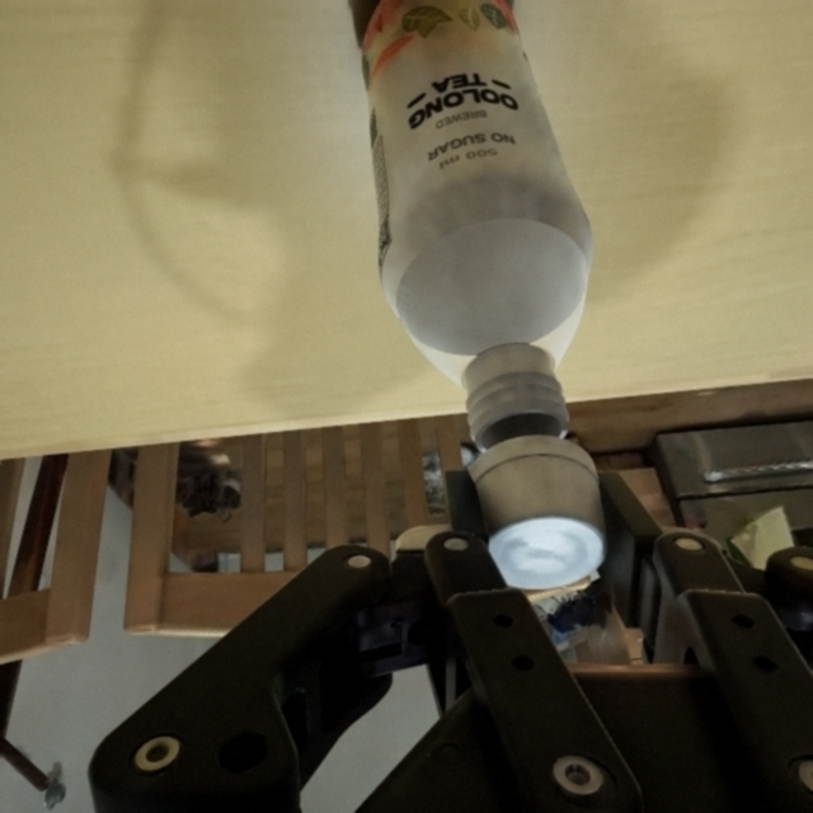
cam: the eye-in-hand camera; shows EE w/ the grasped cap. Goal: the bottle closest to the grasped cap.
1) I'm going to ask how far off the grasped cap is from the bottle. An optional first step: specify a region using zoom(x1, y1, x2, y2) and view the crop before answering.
zoom(370, 350, 650, 630)
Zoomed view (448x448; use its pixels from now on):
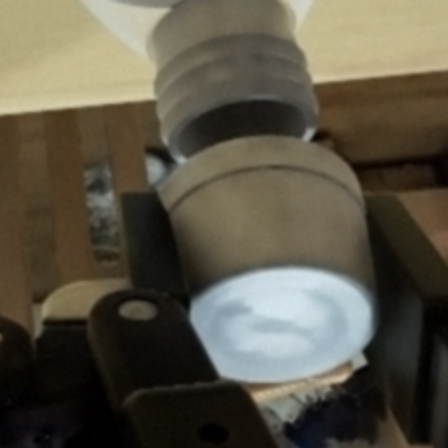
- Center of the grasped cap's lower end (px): (256, 207)
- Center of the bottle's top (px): (242, 135)
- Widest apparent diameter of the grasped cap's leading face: 207 px
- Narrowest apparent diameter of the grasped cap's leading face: 136 px
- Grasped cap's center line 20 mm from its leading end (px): (274, 310)
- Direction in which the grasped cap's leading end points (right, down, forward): [0.01, -0.66, 0.75]
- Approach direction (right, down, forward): [-0.08, -0.83, 0.56]
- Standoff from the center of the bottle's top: 12.9 mm
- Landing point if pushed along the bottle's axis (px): (241, 138)

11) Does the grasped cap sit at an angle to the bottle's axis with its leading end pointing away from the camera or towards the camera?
Away

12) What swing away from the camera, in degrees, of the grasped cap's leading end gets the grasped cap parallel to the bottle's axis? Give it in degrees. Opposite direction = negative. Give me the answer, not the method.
-15.4

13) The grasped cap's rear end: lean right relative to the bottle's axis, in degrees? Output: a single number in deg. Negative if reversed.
-1.6

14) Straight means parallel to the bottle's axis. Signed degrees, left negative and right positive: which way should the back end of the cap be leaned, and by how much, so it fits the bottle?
+1.6°
